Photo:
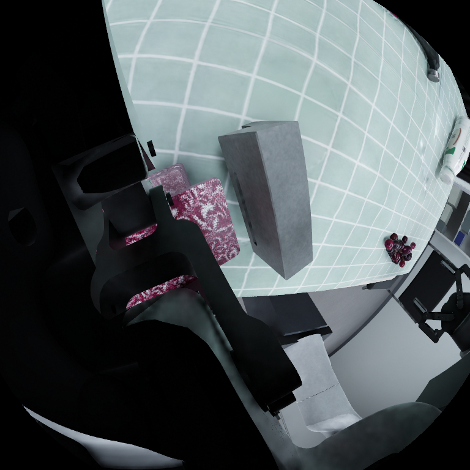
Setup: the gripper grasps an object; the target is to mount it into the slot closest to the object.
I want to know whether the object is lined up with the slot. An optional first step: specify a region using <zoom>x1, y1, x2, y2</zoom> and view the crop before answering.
<zoom>130, 140, 290, 300</zoom>
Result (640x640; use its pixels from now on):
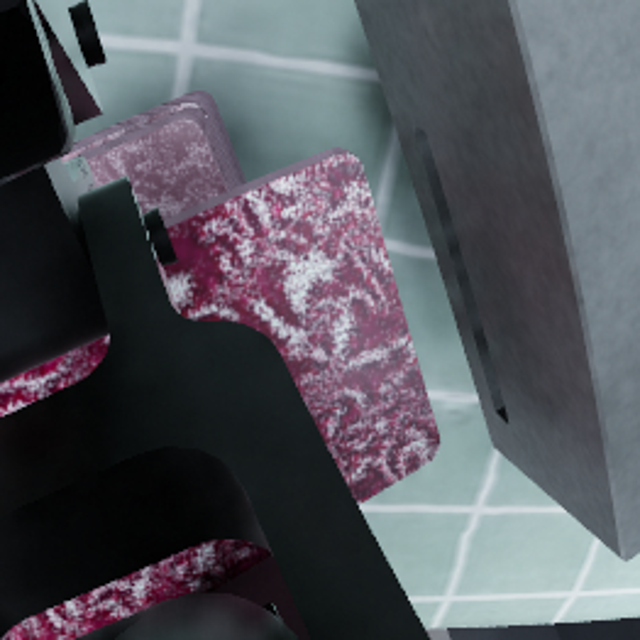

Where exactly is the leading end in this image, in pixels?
x=402, y=308

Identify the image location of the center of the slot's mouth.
x=465, y=287

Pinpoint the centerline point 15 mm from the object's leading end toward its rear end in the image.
x=327, y=349

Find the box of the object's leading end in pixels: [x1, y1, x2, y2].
[353, 148, 445, 446]

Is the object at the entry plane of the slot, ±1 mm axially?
No

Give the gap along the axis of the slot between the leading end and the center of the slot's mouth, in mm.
12

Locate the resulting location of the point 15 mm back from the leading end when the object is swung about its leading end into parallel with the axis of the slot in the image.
x=323, y=350

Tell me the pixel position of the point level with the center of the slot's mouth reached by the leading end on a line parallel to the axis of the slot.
x=463, y=276

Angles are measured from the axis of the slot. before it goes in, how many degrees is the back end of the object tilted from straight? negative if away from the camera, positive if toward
+11°

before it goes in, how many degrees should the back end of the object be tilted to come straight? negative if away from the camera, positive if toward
-11°

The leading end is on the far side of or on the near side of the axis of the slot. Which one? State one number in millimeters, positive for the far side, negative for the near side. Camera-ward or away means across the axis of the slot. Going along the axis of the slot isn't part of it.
-2

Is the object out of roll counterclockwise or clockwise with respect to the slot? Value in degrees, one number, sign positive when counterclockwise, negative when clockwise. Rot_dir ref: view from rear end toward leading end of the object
3

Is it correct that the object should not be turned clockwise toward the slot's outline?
No
